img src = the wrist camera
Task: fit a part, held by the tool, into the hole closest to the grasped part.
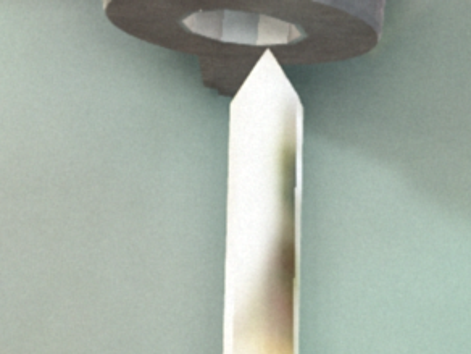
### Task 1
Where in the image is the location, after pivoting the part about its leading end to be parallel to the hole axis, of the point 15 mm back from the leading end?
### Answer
(249, 242)
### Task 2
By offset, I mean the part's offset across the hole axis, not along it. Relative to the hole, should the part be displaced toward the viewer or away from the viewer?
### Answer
Away from the viewer
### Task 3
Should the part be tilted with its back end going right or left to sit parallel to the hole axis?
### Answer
left
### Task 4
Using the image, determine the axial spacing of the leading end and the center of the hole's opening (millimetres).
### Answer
2
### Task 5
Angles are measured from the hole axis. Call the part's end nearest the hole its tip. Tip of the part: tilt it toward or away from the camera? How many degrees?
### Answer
Toward, 18°
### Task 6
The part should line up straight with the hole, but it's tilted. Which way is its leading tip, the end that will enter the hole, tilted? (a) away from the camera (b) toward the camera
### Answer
a
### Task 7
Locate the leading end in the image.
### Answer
(267, 48)
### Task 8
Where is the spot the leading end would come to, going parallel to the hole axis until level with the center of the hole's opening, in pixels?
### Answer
(270, 23)
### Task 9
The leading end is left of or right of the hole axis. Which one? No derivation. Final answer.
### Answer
right
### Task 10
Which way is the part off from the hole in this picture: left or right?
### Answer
right
